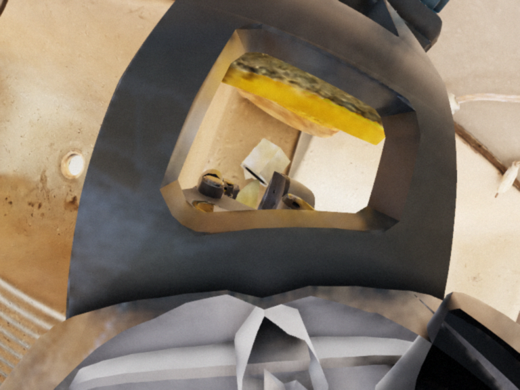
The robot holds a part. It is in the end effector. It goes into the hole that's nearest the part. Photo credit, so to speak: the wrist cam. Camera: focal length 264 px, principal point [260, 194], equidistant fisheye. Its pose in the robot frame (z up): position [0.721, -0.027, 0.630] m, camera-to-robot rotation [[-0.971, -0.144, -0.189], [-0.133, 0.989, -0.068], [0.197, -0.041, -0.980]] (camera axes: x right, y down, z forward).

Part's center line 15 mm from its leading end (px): [248, 196]
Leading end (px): [258, 179]
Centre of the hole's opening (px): [254, 175]
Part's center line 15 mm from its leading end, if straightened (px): [245, 195]

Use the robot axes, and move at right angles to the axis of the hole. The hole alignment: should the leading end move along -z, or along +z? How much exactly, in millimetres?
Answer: Unclear from this view: probably between 1 mm -z and 14 mm +z. I'd look again from closer, or from another side.

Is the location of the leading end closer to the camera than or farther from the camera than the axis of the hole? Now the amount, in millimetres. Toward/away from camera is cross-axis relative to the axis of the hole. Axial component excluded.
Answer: Hard to tell from this view: somewhere between 6 mm closer and 9 mm farther. I'd look again from closer, or from another side.

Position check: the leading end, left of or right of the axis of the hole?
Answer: Right

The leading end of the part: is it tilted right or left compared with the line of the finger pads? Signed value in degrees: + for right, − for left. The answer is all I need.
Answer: 10

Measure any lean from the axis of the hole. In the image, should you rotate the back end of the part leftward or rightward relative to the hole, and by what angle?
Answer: Leftward, 9°

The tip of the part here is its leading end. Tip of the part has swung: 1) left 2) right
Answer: 1

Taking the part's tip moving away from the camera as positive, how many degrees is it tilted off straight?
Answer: 10°

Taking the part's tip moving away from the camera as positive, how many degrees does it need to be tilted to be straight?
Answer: -10°
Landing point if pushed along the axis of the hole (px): [258, 179]

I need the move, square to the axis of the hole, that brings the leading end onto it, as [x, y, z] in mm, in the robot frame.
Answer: [3.4, -2.1, 1.4]

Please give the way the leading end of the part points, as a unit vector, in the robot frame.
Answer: [-0.39, -0.90, -0.19]
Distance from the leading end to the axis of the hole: 4 mm
